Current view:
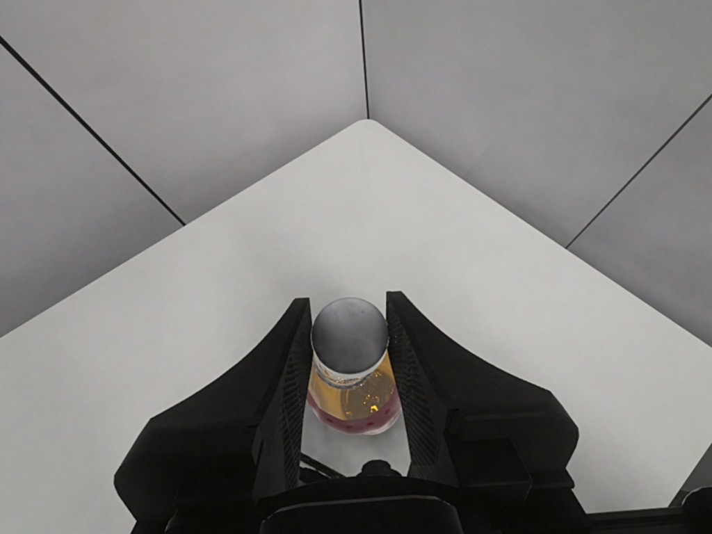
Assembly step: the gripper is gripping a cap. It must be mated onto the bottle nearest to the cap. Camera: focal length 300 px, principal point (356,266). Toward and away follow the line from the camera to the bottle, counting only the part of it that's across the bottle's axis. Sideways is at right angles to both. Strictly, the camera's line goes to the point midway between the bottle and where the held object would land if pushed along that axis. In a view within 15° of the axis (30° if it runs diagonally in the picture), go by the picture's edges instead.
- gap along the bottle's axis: 5.2 mm
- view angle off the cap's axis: 14°
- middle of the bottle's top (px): (340,347)
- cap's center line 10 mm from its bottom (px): (350,334)
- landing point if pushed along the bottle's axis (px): (352,344)
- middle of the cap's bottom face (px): (351,340)
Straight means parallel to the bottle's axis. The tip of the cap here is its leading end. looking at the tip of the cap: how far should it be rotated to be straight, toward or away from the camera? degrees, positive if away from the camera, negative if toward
-3°
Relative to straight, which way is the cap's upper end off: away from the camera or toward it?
Its upper end is off toward the camera.
